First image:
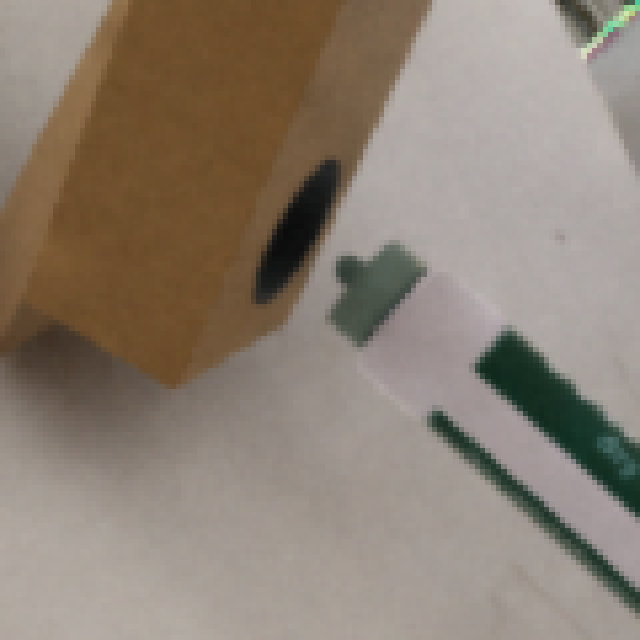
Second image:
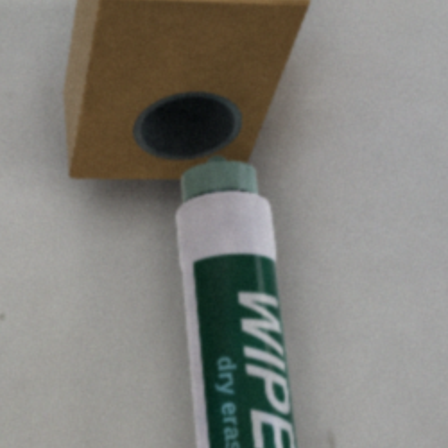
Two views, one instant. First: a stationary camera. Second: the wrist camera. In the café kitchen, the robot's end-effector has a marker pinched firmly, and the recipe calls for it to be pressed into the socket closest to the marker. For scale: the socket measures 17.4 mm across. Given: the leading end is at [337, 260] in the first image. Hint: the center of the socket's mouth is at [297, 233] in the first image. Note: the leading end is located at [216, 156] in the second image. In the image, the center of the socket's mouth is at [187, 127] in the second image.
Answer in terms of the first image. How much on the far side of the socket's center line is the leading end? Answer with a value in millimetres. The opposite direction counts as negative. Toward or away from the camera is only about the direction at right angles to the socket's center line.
5.6

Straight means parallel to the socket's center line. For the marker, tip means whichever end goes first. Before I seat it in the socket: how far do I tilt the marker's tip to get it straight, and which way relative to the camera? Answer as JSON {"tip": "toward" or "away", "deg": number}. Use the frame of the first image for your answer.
{"tip": "away", "deg": 4}

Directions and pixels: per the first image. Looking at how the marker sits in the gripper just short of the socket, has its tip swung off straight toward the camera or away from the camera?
Its tip has swung 4° toward the camera.

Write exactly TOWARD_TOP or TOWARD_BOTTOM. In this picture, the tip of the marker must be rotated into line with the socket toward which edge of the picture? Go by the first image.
TOWARD_BOTTOM

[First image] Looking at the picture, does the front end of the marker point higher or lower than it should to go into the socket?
higher
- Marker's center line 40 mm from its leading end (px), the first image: [579, 474]
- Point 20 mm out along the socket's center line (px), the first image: [441, 312]
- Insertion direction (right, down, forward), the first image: [-0.83, -0.49, 0.26]
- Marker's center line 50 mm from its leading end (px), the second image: [245, 437]
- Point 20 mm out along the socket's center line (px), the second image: [202, 219]
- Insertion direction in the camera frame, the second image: [-0.09, -0.79, 0.60]
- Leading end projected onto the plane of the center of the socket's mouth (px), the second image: [212, 135]
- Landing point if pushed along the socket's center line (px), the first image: [305, 242]
